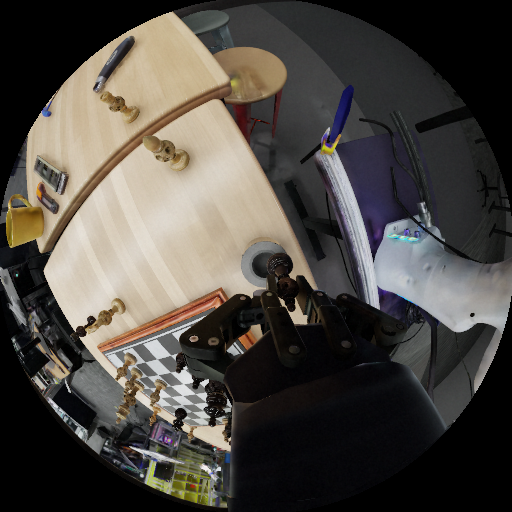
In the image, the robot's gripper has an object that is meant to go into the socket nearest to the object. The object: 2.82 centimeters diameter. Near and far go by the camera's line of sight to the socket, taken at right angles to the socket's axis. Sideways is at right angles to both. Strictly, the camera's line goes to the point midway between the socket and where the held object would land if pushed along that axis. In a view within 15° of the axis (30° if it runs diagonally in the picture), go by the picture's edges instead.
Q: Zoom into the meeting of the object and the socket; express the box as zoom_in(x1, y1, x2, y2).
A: zoom_in(230, 220, 330, 320)
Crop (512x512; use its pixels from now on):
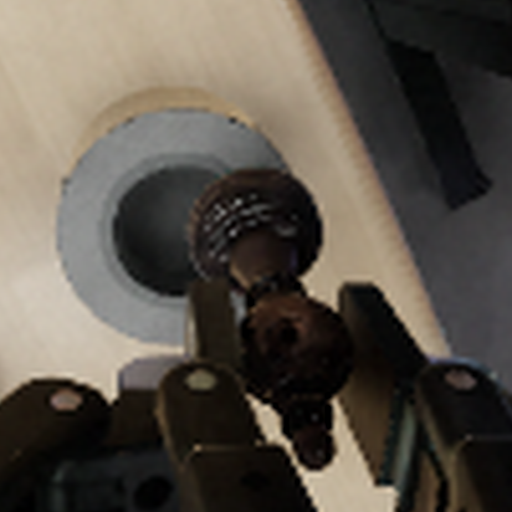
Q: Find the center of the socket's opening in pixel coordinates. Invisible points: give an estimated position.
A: (181, 232)
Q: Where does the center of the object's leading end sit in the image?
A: (252, 220)
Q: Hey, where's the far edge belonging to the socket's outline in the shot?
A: (205, 293)
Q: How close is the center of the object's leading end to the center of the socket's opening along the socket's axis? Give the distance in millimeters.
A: Can't tell exactly from this far: probably 0 to 21 mm. A closer look would help.
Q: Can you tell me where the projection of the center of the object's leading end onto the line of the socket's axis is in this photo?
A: (183, 241)
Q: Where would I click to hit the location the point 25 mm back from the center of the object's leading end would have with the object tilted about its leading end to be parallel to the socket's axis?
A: (272, 258)
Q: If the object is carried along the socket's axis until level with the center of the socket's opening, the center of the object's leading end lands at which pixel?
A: (247, 212)
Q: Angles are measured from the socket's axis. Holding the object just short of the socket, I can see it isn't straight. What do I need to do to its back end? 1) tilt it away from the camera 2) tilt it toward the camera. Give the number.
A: 2
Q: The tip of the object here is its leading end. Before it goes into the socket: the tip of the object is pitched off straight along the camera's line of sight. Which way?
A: Toward the lens
